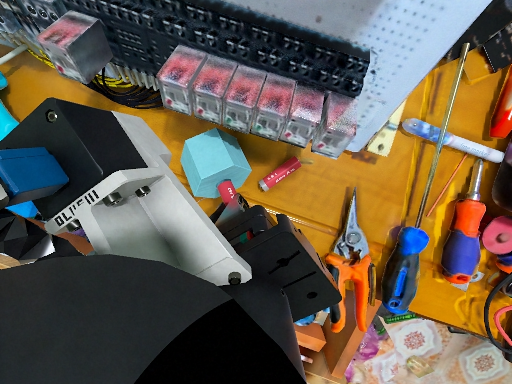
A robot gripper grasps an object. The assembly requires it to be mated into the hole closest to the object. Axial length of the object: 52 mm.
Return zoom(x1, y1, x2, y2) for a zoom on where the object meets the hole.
zoom(160, 140, 260, 240)
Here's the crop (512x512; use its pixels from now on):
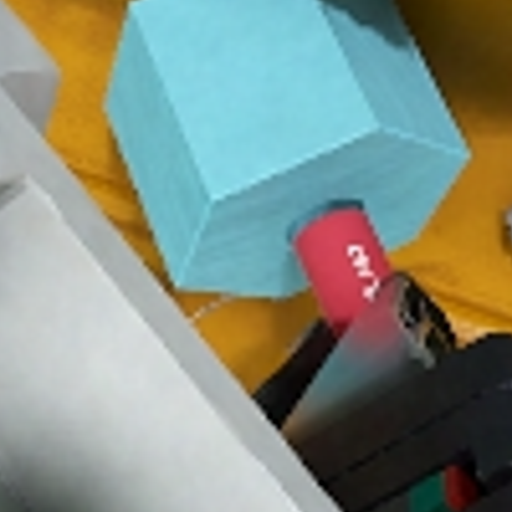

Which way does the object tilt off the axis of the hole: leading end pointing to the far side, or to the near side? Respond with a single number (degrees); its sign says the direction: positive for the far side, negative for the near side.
-2
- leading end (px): x=328, y=227
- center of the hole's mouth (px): x=325, y=222
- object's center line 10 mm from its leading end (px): x=350, y=274
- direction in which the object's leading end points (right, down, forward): [-0.43, -0.85, 0.31]
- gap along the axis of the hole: 5.3 mm
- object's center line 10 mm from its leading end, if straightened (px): x=349, y=274
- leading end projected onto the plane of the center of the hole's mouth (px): x=317, y=202
